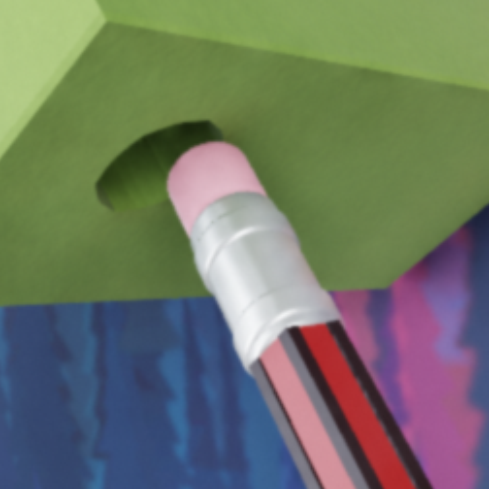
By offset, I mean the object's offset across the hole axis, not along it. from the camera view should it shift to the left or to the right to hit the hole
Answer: to the left

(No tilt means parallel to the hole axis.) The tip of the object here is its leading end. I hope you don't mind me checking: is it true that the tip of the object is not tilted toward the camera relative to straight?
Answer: Yes

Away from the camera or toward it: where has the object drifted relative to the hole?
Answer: Away from it

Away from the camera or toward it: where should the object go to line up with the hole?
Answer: Toward it
